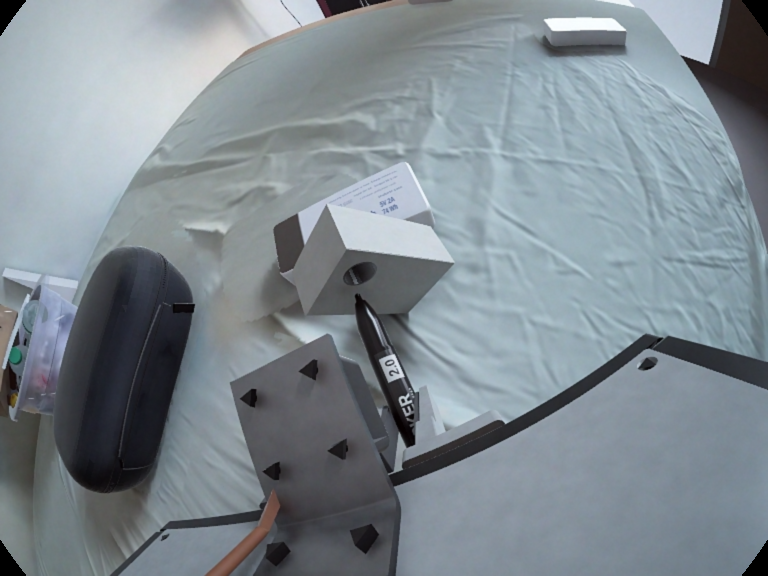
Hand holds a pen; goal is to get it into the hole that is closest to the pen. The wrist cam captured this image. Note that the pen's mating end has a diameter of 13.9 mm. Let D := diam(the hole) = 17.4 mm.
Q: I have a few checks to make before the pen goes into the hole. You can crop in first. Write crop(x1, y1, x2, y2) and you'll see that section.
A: crop(250, 220, 420, 390)
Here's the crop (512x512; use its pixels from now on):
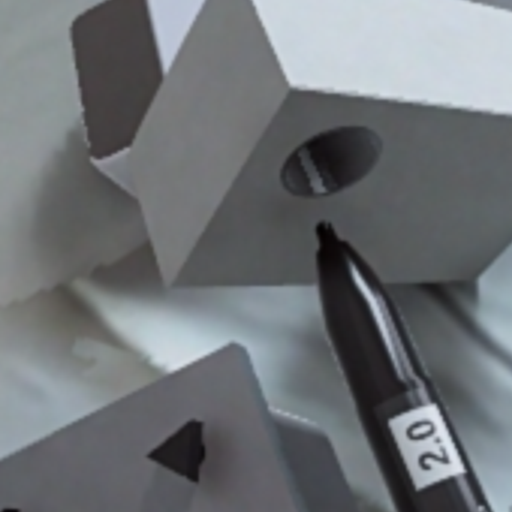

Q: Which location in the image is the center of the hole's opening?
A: [331, 162]

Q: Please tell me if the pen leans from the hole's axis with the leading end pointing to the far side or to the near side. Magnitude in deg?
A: Near side, 3°

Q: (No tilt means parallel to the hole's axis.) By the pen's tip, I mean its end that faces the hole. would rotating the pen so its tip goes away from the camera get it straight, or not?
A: yes

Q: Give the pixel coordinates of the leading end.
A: [320, 220]

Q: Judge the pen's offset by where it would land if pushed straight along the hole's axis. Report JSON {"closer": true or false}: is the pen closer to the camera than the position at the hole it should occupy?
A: {"closer": false}

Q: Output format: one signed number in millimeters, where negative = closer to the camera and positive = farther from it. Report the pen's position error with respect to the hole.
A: 11.7

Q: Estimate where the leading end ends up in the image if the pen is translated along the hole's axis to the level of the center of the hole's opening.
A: [314, 208]

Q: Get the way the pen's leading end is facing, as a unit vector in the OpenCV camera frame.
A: [-0.38, -0.81, 0.45]

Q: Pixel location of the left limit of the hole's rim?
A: [287, 182]

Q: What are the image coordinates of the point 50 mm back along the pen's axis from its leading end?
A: [422, 461]

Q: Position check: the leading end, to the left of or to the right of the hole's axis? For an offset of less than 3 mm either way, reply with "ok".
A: Left

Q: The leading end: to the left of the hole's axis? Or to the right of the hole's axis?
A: Left

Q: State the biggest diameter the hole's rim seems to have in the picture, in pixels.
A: 97 px

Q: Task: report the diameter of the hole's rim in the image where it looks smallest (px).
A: 54 px

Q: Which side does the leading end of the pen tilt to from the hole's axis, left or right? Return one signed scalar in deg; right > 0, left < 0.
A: 1

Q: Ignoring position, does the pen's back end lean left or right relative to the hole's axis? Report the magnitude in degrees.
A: Left, 1°

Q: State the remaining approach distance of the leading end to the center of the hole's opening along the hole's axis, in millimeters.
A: 3.0 mm

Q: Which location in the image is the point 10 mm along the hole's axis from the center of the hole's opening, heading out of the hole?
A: [351, 205]
